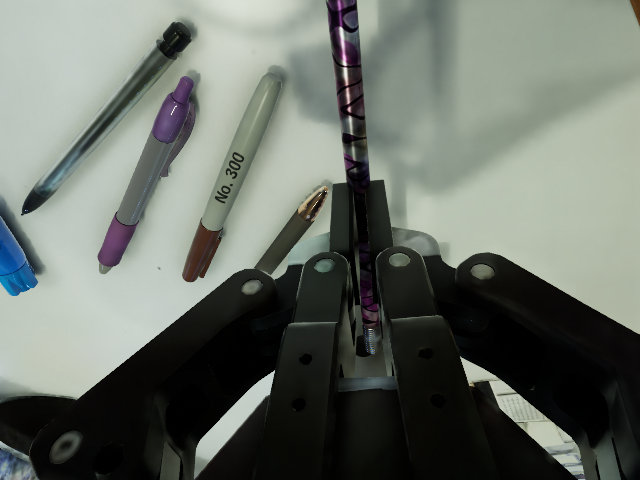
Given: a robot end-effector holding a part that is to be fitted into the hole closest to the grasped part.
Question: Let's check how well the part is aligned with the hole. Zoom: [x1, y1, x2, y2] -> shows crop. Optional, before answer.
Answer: [320, 280, 420, 380]
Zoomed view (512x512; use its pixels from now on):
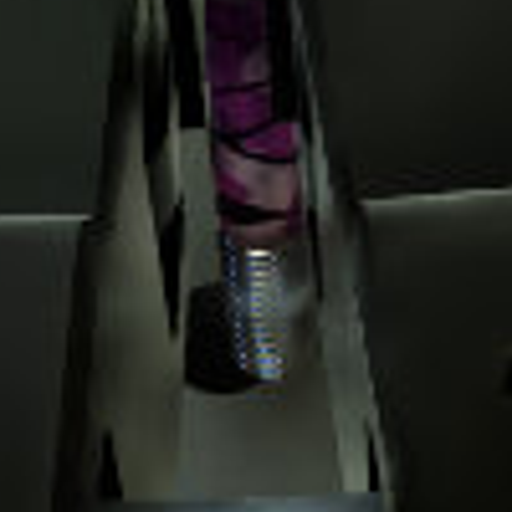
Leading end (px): (276, 349)
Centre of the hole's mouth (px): (222, 337)
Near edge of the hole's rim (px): (228, 394)
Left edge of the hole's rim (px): (158, 343)
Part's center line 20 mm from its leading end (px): (262, 204)
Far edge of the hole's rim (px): (216, 282)
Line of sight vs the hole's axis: 32°
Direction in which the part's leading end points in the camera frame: [0.14, 0.78, 0.61]

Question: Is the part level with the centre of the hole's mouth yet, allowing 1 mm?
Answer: Yes
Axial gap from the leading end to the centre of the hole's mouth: 0 mm
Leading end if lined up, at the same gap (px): (222, 334)
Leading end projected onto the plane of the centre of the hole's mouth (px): (276, 351)

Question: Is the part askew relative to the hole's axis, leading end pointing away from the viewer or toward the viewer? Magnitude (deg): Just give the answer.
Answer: Toward, 5°

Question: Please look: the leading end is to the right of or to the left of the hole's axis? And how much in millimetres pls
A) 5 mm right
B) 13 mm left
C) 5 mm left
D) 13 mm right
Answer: A

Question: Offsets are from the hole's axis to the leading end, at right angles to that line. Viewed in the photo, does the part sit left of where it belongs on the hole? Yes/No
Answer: No

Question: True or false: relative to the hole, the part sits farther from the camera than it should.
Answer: False

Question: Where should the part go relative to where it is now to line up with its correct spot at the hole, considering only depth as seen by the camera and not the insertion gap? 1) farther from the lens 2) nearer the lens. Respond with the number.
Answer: 1
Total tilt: 5°
